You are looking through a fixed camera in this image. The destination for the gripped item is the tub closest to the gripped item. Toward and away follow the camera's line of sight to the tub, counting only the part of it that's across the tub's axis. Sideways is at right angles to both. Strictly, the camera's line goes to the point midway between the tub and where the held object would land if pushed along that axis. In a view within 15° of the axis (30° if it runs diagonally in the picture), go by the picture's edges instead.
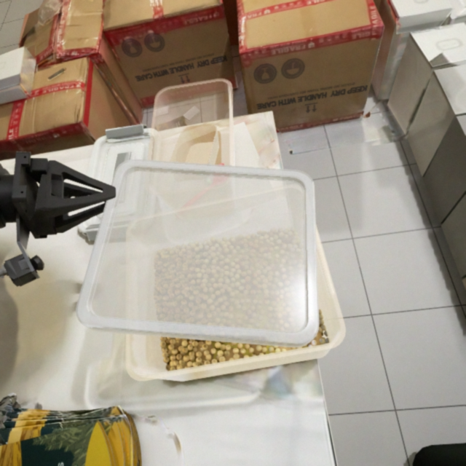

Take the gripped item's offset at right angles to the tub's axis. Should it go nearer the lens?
Yes
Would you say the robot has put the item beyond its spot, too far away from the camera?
Yes
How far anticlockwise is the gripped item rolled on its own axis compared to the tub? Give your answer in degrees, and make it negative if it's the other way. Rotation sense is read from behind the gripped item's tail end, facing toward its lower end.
-13
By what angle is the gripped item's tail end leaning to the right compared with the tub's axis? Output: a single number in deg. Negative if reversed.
10
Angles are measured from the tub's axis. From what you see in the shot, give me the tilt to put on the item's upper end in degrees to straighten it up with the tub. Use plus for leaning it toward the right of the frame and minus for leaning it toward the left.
-10°
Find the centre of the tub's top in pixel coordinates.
(222, 273)
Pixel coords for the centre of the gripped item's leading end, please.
(206, 246)
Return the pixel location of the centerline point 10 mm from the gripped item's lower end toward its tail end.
(206, 242)
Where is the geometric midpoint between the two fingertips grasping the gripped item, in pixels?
(116, 197)
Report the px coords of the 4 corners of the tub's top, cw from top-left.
(125, 219), (303, 180), (351, 345), (125, 384)
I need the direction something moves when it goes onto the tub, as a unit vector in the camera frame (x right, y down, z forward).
[0.18, 0.44, 0.88]
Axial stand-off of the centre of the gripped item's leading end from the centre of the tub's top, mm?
Unclear from this far: probably 8 to 53 mm. A closer look would help.
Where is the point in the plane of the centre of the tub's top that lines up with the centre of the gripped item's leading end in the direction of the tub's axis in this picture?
(212, 254)
